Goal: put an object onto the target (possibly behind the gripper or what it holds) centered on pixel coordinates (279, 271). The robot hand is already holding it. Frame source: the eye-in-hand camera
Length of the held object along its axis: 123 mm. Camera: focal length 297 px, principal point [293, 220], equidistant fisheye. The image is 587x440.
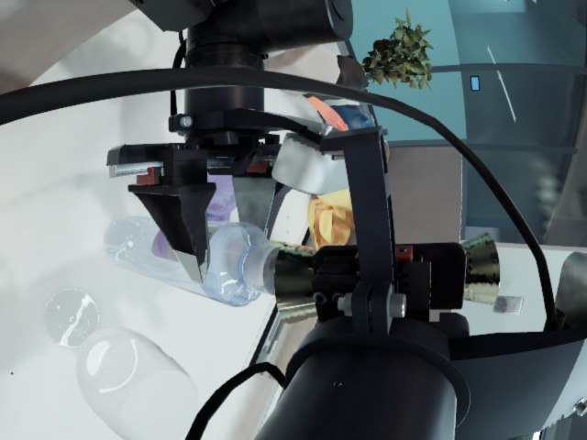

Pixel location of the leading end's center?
[290, 283]
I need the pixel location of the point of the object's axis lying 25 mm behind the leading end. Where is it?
[328, 281]
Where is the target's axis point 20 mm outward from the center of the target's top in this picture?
[305, 275]
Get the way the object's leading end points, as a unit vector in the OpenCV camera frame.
[-0.94, 0.09, 0.32]
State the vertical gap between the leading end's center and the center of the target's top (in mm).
12 mm
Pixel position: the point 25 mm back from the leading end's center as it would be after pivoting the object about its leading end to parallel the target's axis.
[325, 289]
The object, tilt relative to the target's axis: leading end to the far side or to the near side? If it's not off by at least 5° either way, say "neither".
Near side
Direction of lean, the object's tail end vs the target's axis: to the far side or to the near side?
Far side
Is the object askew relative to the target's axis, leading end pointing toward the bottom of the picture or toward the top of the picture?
Down
